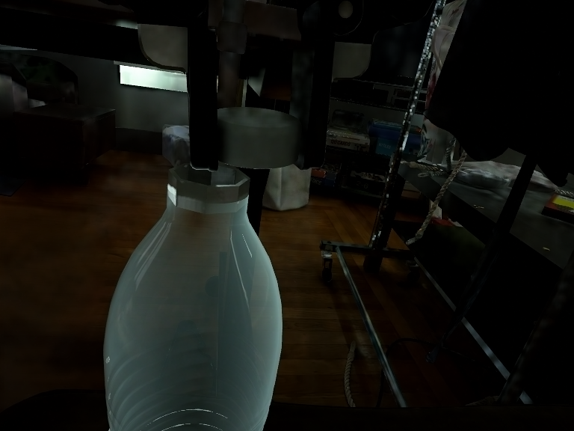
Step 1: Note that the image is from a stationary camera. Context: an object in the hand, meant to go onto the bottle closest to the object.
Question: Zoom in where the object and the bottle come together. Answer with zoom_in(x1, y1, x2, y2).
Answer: zoom_in(130, 0, 370, 240)
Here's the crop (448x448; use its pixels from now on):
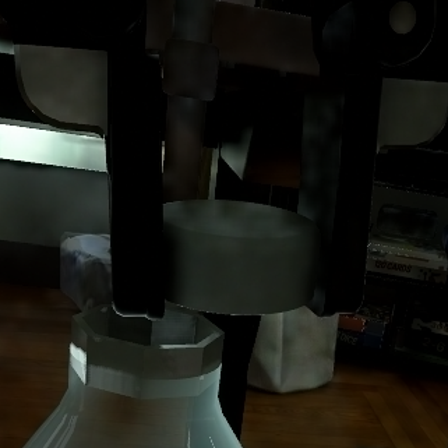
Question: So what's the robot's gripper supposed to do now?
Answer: Tilt the object's top 3 deg right and 5 deg away from the camera, pivoting on its leading end. Move the object 13.0 mm left and 8.1 mm towards the camera. Then guide it straight on.
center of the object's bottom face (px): (230, 285)
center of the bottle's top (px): (149, 323)
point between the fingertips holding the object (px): (231, 303)
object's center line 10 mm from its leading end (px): (234, 228)
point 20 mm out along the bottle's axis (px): (158, 199)
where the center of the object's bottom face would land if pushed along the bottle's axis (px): (227, 318)
